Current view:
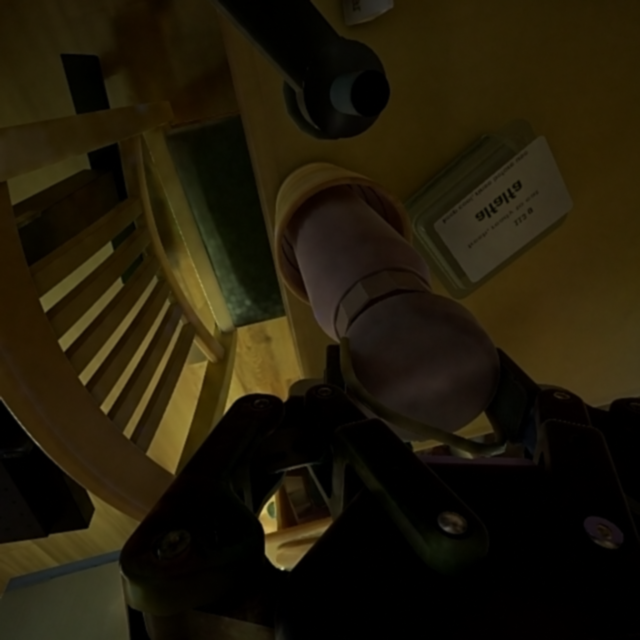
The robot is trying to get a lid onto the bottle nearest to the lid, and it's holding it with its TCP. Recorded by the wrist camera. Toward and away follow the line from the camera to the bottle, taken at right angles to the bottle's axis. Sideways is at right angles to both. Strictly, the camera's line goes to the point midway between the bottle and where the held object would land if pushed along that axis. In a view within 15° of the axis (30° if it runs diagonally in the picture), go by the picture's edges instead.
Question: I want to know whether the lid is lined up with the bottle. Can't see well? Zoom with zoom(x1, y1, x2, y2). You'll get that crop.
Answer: zoom(240, 160, 540, 460)
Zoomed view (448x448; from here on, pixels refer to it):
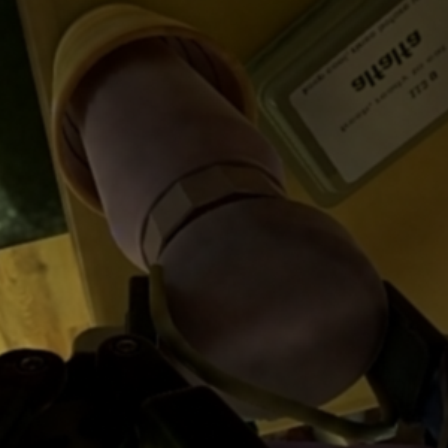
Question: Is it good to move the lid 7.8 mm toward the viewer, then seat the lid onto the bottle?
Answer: Not yet. That move goes the wrong way. Swing the lid's back end 8° to the right and 9° away from the viewer, pivoting on its leading end. Move the lid 7.8 mm away from the viewer. Then push it straight on.
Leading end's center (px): (255, 295)
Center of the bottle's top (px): (233, 261)
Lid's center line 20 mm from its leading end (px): (270, 339)
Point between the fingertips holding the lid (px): (251, 301)
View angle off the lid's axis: 35°
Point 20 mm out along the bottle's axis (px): (256, 297)
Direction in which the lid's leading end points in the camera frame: [0.03, -0.46, 0.89]
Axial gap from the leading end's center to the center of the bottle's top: 27.3 mm
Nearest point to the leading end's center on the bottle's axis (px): (265, 313)
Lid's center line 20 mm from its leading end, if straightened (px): (285, 343)
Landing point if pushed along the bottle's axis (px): (223, 244)
